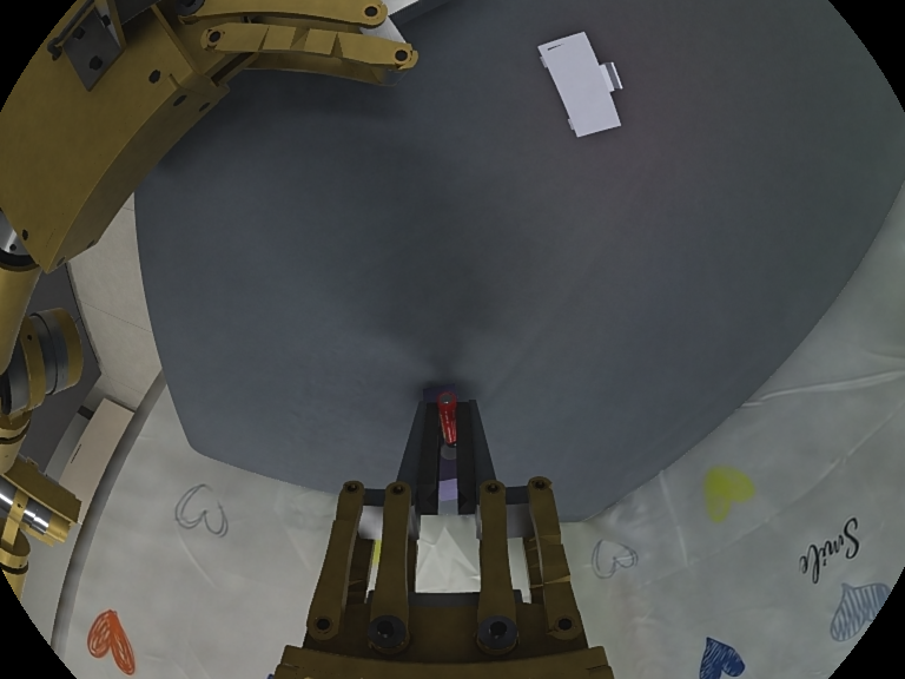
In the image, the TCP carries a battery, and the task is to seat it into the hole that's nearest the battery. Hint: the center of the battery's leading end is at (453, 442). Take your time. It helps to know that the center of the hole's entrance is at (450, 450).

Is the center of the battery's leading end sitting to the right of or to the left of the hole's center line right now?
Right

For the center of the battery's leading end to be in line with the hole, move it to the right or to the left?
Left

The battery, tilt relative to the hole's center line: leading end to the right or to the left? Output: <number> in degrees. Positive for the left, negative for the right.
0

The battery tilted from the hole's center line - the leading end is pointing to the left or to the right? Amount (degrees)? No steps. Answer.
0 degrees

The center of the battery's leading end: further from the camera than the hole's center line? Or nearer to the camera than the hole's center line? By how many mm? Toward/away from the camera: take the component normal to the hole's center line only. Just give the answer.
5.0 mm further
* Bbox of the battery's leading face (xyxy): [445, 435, 460, 449]
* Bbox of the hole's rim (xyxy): [441, 442, 459, 458]
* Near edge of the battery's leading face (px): (454, 448)
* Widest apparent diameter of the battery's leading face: 16 px
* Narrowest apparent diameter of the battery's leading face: 13 px
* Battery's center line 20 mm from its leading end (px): (450, 424)
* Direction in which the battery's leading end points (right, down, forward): [0.09, 0.76, 0.64]
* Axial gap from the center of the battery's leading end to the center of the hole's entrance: 1.2 mm
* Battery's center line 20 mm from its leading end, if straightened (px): (450, 424)
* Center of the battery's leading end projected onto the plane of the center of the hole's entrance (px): (453, 443)
